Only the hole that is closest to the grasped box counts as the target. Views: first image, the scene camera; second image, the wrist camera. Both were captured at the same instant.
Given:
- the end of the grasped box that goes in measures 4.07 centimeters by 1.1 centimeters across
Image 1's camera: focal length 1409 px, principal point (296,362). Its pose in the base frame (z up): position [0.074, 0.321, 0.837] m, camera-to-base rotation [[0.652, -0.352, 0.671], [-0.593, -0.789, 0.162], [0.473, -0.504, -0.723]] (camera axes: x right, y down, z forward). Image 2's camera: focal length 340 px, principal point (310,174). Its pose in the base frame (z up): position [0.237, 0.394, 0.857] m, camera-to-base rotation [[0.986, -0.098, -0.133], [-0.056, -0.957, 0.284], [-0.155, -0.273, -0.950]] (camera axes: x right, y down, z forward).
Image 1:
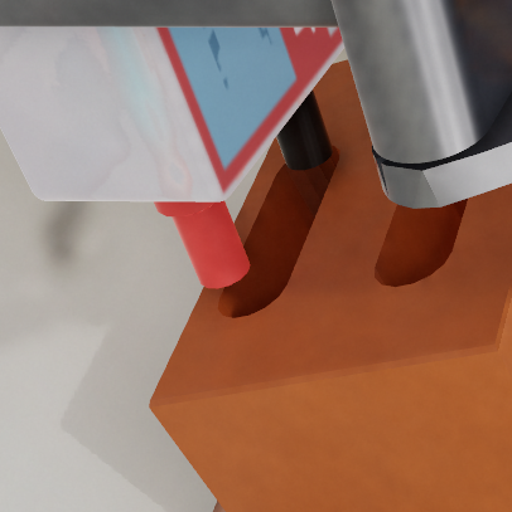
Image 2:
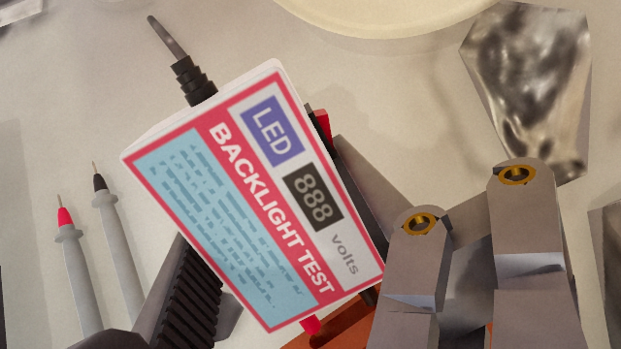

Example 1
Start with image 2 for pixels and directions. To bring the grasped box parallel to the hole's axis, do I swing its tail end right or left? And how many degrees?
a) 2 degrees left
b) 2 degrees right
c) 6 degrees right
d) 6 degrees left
a
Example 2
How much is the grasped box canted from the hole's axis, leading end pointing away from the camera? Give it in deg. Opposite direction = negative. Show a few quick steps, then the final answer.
If it were straight, the grasped box would be seen about 54° from end-on
It's seen about 45° from end-on
Its tail end leans 54 - 45 = 9° closer to the camera, so its leading end points farther from the camera
Answer: 9
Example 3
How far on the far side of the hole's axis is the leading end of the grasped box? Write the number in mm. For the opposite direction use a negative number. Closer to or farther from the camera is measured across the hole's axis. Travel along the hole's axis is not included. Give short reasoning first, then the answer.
Image 2: leading end at (342,313), hole at (347,318)
Image 1: leading end at (268,211), hole at (281,226)
Let g be the gap along the axis, d the offset away from image 2's camera, and s the offset to the right in image 2
s ≈ -0.4 mm
In image 2 it looks 2.9 mm out along the axis: 0.8 g + 0.6 d = 2.9
In image 1 it looks -0.5 mm across the axis (right is positive): -0.9 d + 0.44 s = -0.5
Solving: g = 3.4 mm, d = 0.4 mm
Answer: 0.4
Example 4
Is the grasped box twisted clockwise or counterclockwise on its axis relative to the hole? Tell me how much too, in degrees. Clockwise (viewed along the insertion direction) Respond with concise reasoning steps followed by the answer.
Across its leading end, its midline runs from (306,330) to (379,295)
Matched to the hole, that would run from (307,335) to (377,291)
So it's rolled about 9° clockwise
Answer: Clockwise, 9 degrees
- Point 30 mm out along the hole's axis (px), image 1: (187,68)
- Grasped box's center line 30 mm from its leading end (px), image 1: (202,39)
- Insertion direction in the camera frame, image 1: [0.44, 0.70, 0.56]
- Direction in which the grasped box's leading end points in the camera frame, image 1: [0.30, 0.75, 0.59]
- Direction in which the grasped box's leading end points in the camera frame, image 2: [0.46, 0.79, 0.39]
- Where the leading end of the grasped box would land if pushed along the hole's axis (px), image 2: (346,318)
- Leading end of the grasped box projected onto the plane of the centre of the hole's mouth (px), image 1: (278,228)
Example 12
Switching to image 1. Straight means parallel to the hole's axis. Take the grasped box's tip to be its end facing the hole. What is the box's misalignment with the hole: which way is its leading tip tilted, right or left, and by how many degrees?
Left, 9 degrees
